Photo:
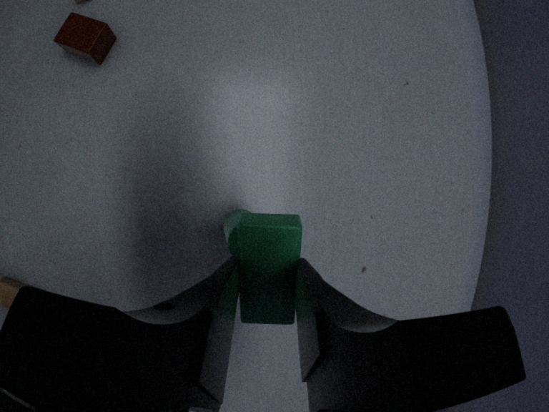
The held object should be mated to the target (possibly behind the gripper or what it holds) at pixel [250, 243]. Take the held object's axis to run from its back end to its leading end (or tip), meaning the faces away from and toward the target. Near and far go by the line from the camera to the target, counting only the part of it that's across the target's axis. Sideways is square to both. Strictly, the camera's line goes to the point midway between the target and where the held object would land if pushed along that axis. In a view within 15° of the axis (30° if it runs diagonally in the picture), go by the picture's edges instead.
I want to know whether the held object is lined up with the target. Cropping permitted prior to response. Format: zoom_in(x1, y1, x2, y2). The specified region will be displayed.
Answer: zoom_in(180, 170, 360, 350)
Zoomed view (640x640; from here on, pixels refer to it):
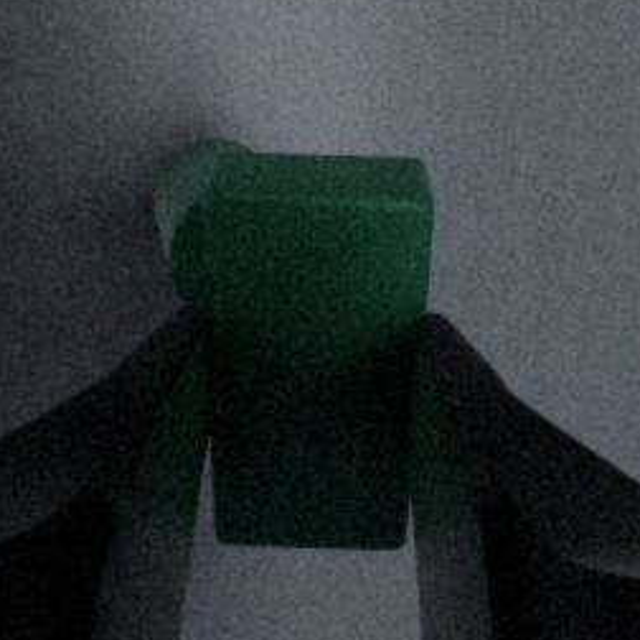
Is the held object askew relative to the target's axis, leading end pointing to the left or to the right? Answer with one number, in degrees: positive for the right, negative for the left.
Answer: 18
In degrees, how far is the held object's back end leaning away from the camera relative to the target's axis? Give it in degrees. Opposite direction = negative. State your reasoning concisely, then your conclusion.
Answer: Leading end at (316, 336)
10 mm back along its center line: (314, 371)
If it were straight, that would be at (330, 358)
The difference has a component of 4.2 px further from the camera
At about 6.27 px/mm, that's 4.2 / 6.27 = 0.7 mm
Its back end leans asin(0.7 / 10) = 4° that way, so its leading end points nearer to the camera
Answer: 4
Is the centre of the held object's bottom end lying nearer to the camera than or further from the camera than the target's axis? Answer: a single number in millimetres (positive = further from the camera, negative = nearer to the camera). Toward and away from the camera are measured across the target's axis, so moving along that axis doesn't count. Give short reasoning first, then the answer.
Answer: Leading end at (316, 336), target at (250, 260)
Gap along the axis ≈ 39.2 mm
Pushed straight on, it lands at (273, 269)
Its miss has a component of 19.4 px further from the camera
Scale that way ≈ 5.01 px/mm
Offset = 19.4 / 5.01 = 3.9 mm
Answer: 3.9
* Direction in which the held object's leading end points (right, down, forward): [0.01, -0.33, 0.94]
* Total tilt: 18°
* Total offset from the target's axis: 4.8 mm
